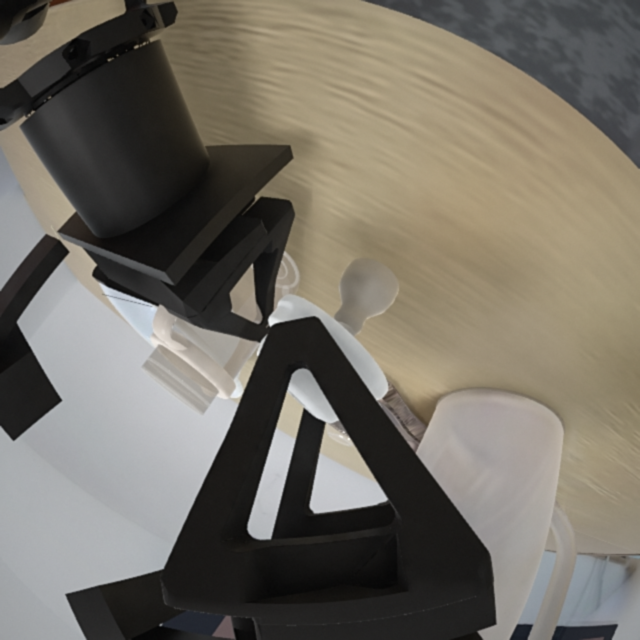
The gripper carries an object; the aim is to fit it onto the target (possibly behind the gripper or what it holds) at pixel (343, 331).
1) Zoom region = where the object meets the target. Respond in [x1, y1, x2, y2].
[230, 240, 440, 450]
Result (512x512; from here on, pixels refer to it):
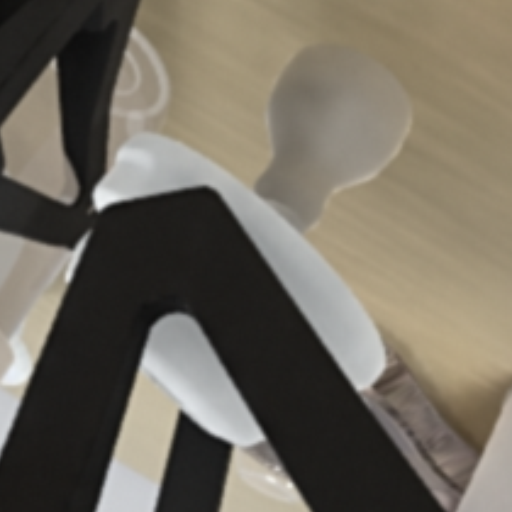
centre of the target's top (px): (275, 221)
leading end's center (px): (254, 257)
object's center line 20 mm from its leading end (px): (163, 353)
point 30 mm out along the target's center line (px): (182, 380)
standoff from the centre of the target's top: 8.3 mm
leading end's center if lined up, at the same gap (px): (251, 262)
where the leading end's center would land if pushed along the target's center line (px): (278, 216)
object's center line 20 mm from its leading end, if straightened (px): (189, 367)
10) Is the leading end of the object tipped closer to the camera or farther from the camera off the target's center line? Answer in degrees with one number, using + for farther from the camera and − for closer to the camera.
-12
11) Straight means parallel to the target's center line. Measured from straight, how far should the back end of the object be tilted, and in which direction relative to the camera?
12°, toward the camera
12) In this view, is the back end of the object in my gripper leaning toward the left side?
Yes
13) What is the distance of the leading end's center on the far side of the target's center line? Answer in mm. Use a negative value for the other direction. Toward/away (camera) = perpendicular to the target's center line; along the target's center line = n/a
-2.1
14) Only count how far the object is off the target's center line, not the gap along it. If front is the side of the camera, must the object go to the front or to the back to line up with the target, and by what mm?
To the back, 2.1 mm.
